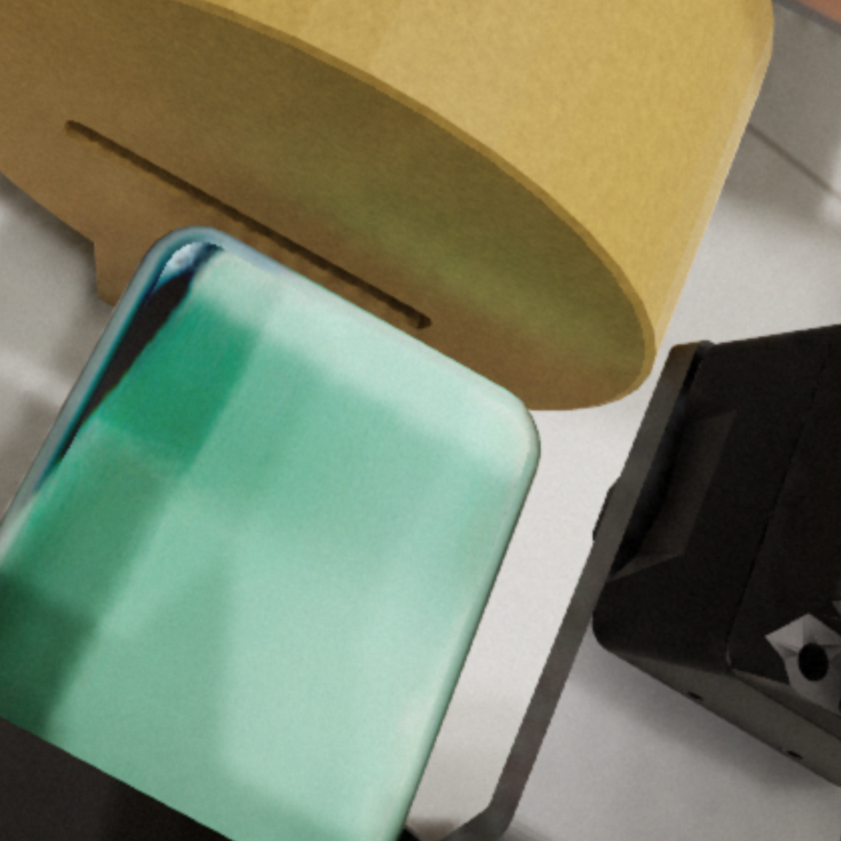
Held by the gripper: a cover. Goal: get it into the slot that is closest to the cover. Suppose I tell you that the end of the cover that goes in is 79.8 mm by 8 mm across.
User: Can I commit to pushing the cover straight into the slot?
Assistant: No. Swing the cover's back end 4 degrees away from the camera, pivoting on its leading end. Move the cover 26 mm left and 14 mm away from the camera. Then slide it straight in.
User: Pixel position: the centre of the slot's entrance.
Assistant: (249, 226)
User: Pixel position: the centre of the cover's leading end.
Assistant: (364, 313)
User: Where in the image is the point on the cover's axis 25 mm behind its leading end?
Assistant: (308, 436)
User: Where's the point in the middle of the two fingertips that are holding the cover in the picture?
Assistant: (152, 723)
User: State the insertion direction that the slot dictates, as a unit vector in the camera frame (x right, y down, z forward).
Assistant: [0.45, -0.86, 0.26]
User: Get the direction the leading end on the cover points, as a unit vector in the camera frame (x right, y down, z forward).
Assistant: [0.44, -0.84, 0.33]
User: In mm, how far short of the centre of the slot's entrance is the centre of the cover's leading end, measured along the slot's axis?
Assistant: 10 mm
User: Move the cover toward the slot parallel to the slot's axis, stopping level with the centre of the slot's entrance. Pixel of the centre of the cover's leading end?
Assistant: (386, 265)
